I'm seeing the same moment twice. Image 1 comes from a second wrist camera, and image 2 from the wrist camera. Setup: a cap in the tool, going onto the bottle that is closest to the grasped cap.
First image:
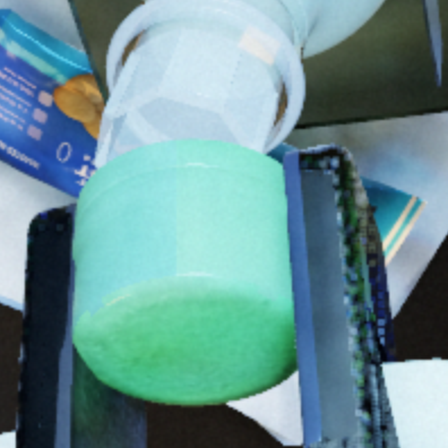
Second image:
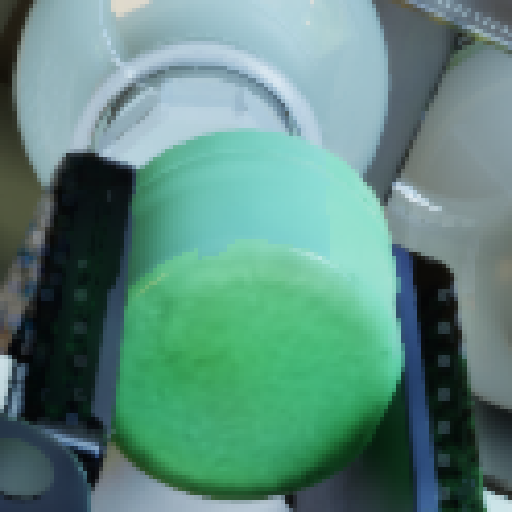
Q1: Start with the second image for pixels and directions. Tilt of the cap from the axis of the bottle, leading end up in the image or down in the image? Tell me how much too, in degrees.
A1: up, 17.5 deg
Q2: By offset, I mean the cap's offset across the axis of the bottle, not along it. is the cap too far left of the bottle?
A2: no
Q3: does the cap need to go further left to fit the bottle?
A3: yes
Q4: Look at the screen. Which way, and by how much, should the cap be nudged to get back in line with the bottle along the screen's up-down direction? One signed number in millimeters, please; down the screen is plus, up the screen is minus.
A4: -1.4 mm
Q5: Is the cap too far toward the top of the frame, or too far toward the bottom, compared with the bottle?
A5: Too far toward the bottom
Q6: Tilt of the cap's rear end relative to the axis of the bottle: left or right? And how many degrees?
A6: right, 0.3 deg
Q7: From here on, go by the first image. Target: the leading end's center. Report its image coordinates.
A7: (192, 215)
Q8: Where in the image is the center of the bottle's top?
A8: (176, 160)
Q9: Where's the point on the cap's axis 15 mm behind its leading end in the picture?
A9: (193, 329)
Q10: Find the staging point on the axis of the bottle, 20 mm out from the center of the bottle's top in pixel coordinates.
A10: (138, 267)
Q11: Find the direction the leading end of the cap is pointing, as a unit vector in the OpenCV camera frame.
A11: [-0.01, -0.80, 0.60]
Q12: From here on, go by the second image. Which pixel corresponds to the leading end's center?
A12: (243, 258)
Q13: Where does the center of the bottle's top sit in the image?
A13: (193, 210)
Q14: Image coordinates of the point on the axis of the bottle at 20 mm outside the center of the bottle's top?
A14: (189, 267)
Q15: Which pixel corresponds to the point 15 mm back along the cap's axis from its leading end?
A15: (246, 361)
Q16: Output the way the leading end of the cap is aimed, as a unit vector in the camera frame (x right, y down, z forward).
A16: [-0.10, -0.35, 0.93]
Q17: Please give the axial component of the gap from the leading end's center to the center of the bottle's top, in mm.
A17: 12.2 mm
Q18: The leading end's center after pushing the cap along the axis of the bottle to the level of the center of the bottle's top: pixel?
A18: (242, 224)
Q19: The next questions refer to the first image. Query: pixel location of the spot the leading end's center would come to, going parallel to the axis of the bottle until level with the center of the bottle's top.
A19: (212, 153)
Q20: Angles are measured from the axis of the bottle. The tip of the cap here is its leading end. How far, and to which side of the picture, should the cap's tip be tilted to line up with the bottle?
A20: 14.2° to the right
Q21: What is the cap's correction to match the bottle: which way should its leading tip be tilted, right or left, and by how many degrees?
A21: Right, 14.2 degrees
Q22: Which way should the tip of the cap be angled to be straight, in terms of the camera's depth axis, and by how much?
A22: Away from the camera, 10.3°
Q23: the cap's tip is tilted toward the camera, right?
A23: yes
